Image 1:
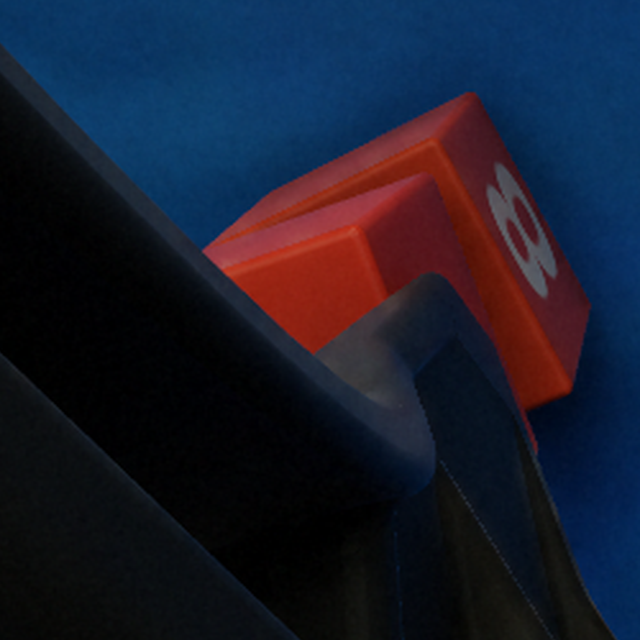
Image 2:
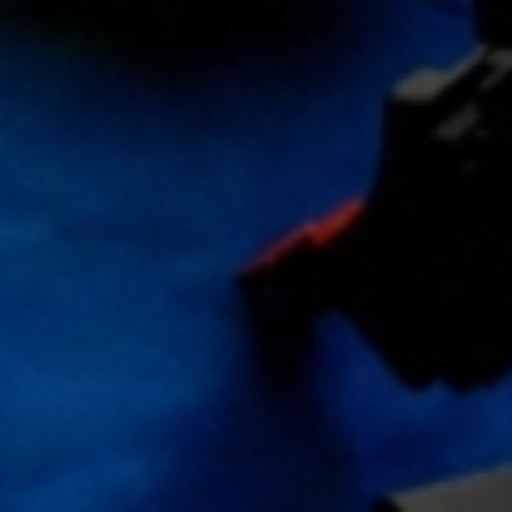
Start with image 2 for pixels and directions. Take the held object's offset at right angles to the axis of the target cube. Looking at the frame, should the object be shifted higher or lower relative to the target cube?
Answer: Higher

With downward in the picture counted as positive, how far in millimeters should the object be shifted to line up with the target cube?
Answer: -1.2 mm

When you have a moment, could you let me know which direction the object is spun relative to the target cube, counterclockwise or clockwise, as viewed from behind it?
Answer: Clockwise

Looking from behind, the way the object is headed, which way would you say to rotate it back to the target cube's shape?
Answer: Counterclockwise.

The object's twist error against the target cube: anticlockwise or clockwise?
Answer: The twist error is clockwise.

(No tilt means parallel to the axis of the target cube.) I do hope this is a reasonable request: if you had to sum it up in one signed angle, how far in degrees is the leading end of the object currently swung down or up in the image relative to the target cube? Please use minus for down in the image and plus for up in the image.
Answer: -4.1°

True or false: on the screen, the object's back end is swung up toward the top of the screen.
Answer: True

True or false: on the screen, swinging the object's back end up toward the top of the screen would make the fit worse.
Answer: True

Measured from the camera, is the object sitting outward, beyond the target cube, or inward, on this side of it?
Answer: Inward

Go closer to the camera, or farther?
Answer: Farther.
